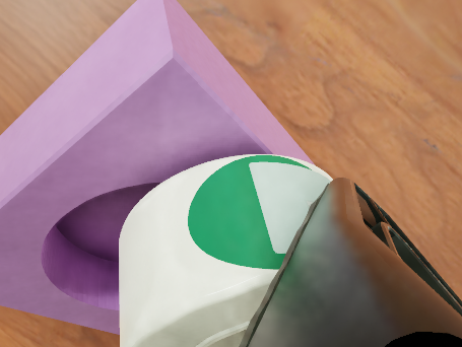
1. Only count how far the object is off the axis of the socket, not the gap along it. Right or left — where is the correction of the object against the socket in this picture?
Left
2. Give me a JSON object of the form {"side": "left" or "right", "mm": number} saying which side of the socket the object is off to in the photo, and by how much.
{"side": "right", "mm": 19}
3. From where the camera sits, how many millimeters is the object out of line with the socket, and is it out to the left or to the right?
19 mm, to the right
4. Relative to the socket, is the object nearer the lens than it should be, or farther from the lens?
Nearer
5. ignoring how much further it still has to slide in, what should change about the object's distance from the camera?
make it farther
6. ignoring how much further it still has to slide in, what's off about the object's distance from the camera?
it's too close
